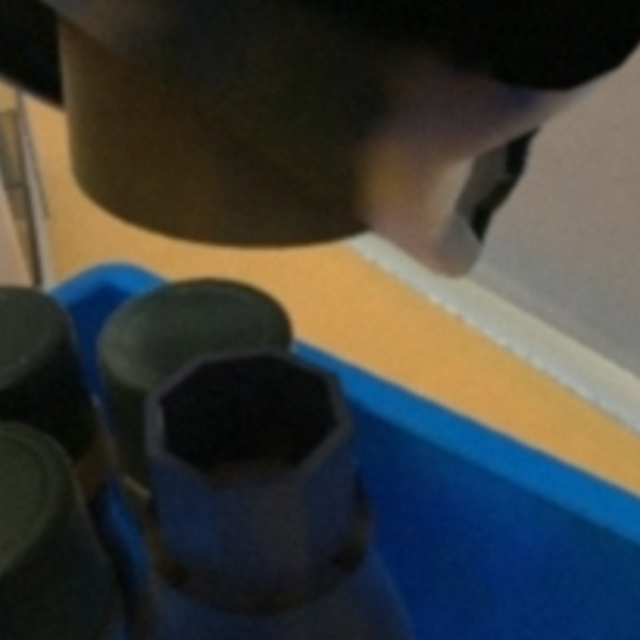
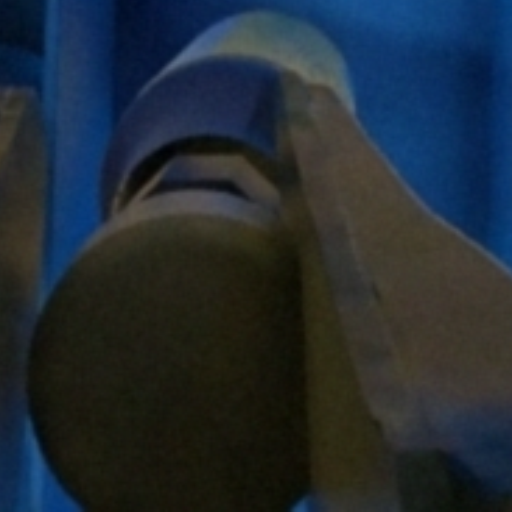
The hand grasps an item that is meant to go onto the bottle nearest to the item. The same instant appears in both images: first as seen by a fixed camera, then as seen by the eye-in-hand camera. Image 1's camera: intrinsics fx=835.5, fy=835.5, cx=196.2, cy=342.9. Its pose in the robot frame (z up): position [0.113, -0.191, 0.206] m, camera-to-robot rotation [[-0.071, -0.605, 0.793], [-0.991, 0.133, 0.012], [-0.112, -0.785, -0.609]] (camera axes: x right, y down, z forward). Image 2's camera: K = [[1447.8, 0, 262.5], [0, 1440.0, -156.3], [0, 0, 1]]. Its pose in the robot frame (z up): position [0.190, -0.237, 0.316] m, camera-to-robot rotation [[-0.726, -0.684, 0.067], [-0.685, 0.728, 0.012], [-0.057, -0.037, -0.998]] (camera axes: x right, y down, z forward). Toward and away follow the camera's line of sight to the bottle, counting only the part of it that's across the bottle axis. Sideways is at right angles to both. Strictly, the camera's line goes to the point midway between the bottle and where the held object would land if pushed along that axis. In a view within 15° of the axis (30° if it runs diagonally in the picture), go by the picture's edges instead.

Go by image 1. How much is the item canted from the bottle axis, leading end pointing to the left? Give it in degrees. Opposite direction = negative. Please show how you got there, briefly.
Leading end at (248, 161)
10 mm back along its center line: (255, 27)
If it were straight, that would be at (237, 29)
The difference has a component of 17.8 px to the right
At about 14.48 px/mm, that's 17.8 / 14.48 = 1.2 mm
Its back end leans asin(1.2 / 10) = 7° that way, so its leading end points to the left
Final answer: 7
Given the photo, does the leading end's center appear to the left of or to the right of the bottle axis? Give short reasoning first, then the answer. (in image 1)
Leading end at (248, 161), bottle at (245, 411)
Gap along the axis ≈ 27.0 mm
Pushed straight on, it lands at (269, 419)
Its miss has a component of 23.3 px to the right
Scale that way ≈ 10.33 px/mm
Offset = 23.3 / 10.33 = 2.3 mm
Final answer: right
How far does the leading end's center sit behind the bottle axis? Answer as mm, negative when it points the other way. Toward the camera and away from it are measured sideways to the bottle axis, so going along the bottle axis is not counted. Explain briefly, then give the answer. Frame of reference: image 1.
Image 1: leading end at (248, 161), bottle at (245, 411)
Image 2: leading end at (193, 334), bottle at (196, 266)
Let g be the gap along the axis, d the offset away from image 1's camera, and s the offset to the right in image 1
s ≈ 2.3 mm
In image 1 it looks 19.0 mm out along the axis: 0.74 g + 0.68 d - 0.01 s = 19.0
In image 2 it looks 2.2 mm across the axis (right is positive): -0.91 d + 0.42 s = 2.2
Solving: g = 27.0 mm, d = -1.4 mm
Final answer: -1.4
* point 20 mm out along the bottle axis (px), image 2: (175, 317)
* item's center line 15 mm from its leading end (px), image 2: (190, 370)
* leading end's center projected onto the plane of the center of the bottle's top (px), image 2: (218, 262)
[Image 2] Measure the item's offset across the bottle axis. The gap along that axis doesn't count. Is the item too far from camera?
No
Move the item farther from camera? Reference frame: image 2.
Yes
